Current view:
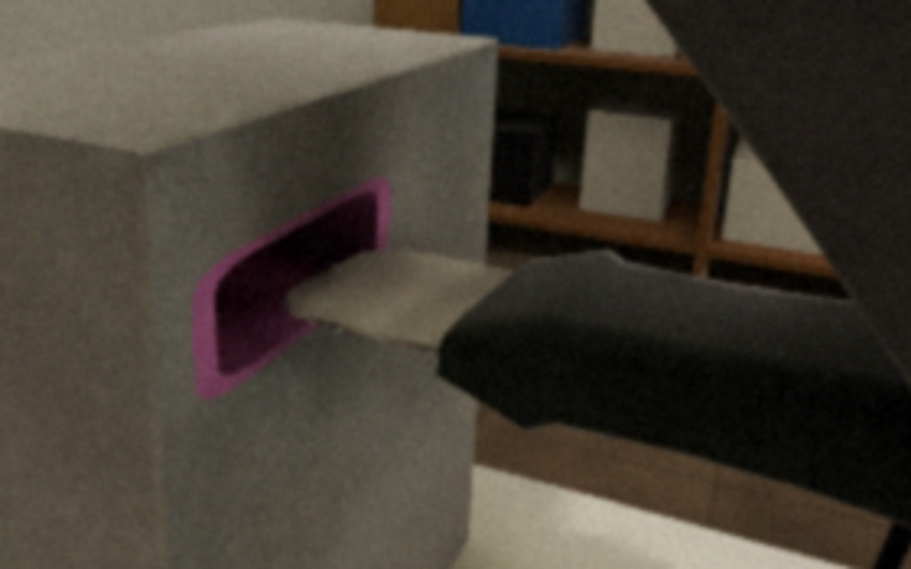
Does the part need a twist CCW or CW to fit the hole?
It needs a 5° twist CCW.
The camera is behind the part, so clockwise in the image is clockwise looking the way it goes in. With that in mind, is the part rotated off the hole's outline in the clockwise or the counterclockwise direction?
It's rotated off in the clockwise direction.
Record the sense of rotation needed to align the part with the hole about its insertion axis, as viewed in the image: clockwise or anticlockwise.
anticlockwise
